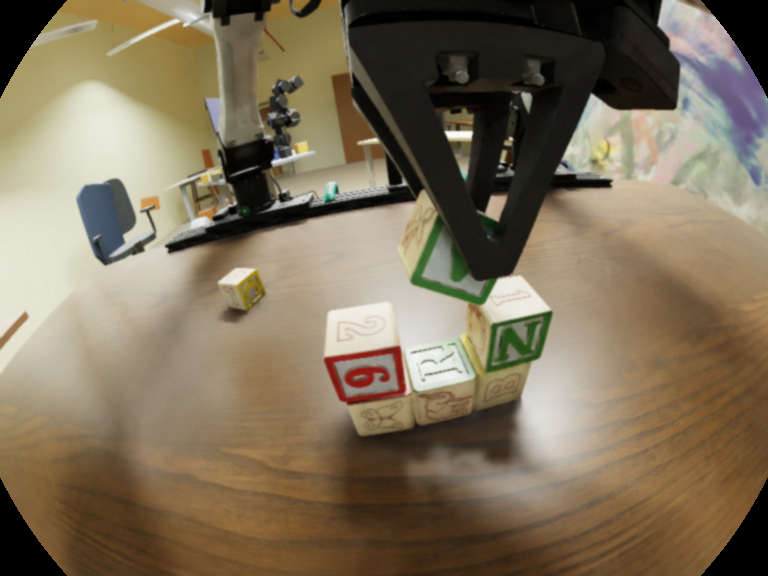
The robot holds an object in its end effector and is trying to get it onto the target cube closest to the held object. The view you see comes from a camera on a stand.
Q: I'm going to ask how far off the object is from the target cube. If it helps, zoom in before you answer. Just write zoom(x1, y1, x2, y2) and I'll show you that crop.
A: zoom(330, 200, 550, 420)
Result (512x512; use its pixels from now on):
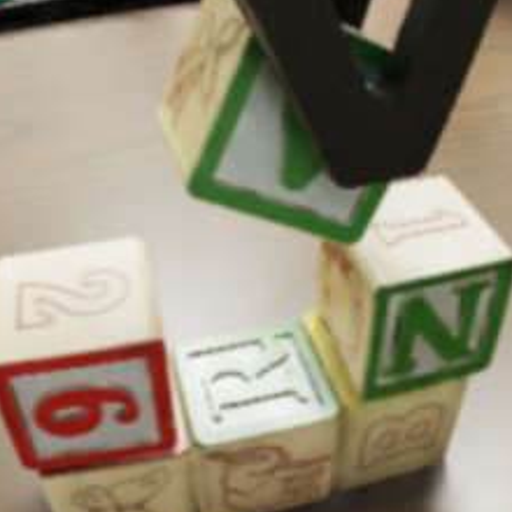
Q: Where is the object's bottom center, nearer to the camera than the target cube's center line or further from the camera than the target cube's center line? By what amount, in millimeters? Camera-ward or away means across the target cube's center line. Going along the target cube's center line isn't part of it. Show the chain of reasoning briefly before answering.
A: Bottom at (248, 183), target cube at (252, 377)
Gap along the axis ≈ 46.7 mm
Pushed straight on, it lands at (253, 378)
Its miss has a component of 1.3 px nearer to the camera
Scale that way ≈ 3.56 px/mm
Offset = 1.3 / 3.56 = 0.4 mm
Answer: Nearer, 0.4 mm
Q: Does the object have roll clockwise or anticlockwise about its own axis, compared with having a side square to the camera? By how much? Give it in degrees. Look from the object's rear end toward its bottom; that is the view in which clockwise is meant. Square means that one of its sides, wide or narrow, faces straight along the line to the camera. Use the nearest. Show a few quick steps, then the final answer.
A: Across its bottom, its midline runs from (165, 157) to (322, 208)
Square to the camera, that would run from (167, 146) to (328, 222)
So it's rolled about 24° anticlockwise
Answer: Anticlockwise, 24 degrees
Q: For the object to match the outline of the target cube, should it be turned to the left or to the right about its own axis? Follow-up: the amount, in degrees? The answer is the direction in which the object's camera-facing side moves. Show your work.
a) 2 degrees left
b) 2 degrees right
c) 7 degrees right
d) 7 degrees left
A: Across its bottom, its midline runs from (165, 157) to (322, 208)
Matched to the target cube, that would run from (166, 158) to (321, 207)
So it's rolled about 2° to the left
Answer: b
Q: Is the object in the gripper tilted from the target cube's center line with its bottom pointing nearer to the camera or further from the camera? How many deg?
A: Nearer, 14 degrees
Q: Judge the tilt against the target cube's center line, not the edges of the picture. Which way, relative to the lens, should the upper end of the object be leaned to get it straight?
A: Toward the lens
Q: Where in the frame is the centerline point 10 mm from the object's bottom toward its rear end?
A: (273, 129)
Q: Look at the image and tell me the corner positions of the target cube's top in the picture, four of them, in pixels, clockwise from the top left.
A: (167, 342), (298, 315), (345, 414), (194, 449)
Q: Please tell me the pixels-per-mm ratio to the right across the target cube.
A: 4.8
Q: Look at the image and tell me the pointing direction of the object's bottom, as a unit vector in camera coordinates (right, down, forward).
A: [-0.35, 0.86, 0.37]
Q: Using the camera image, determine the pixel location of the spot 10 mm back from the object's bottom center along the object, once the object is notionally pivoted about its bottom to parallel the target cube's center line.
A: (245, 129)
